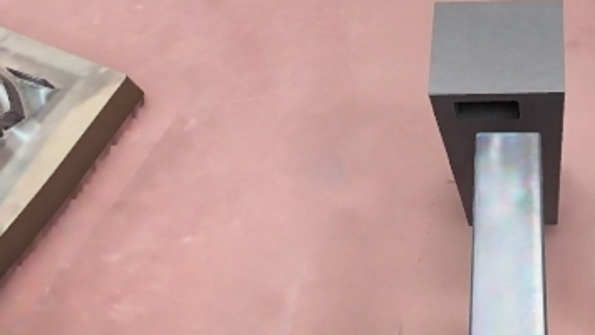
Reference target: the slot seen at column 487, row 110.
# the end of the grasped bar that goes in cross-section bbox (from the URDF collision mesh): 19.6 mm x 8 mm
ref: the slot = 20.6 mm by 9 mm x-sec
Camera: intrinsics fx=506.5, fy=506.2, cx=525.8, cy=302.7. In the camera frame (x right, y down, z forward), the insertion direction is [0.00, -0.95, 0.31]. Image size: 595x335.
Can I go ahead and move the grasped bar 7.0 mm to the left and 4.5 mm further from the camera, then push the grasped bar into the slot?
Not yet. Tilt the grasped bar's rear end 6° further from the camera, pivoting on its leading end. Twist it 2° anticlockwise, as seen from its rear end. Then make that move, and guide it straight in.
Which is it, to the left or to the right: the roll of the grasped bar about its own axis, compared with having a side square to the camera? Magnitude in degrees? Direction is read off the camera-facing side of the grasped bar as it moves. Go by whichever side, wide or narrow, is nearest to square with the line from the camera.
2° left
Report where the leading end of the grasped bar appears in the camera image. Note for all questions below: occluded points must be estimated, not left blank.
[508, 139]
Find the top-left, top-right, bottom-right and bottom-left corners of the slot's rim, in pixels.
[452, 101], [518, 100], [519, 119], [457, 120]
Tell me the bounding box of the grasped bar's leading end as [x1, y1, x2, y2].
[475, 130, 541, 149]
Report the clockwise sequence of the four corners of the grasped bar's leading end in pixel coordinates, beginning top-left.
[475, 130], [541, 130], [540, 148], [477, 149]
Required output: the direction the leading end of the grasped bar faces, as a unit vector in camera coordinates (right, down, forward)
[-0.01, -0.91, 0.41]
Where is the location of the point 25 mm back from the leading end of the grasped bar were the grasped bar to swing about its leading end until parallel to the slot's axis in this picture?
[507, 213]
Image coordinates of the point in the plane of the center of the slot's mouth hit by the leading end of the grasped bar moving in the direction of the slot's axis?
[509, 102]
